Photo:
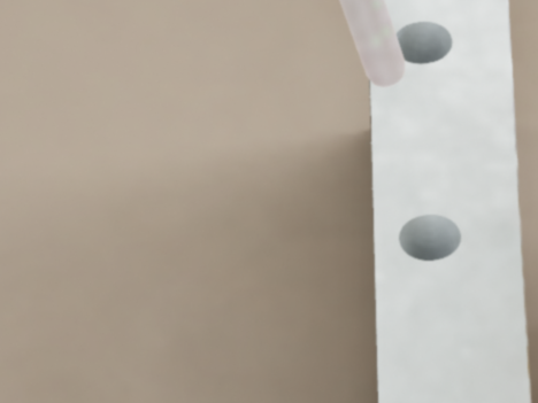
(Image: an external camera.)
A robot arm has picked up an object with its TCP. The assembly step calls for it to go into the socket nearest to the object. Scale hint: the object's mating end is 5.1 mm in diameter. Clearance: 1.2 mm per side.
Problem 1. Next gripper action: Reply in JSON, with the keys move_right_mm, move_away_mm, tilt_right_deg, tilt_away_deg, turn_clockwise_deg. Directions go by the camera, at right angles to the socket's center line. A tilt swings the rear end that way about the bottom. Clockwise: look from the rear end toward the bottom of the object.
{"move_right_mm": 4.3, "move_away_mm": -7.7, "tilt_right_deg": 13, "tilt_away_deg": -6, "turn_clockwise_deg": 0}
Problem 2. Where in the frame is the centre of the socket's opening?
(429, 237)
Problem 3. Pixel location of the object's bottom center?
(389, 80)
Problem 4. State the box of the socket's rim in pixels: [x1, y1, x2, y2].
[398, 214, 461, 260]
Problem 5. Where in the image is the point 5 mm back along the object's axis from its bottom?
(378, 48)
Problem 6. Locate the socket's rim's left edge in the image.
(398, 238)
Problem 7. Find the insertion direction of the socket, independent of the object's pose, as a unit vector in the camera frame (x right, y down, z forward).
[0.12, 0.61, 0.79]
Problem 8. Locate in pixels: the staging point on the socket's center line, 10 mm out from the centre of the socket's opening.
(428, 181)
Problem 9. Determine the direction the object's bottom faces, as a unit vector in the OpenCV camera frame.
[0.33, 0.66, 0.68]
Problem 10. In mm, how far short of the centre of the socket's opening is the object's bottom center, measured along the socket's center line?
19.8 mm
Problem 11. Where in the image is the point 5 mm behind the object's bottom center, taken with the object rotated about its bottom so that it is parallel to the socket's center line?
(388, 50)
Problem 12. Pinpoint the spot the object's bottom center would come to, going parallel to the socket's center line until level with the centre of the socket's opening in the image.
(393, 192)
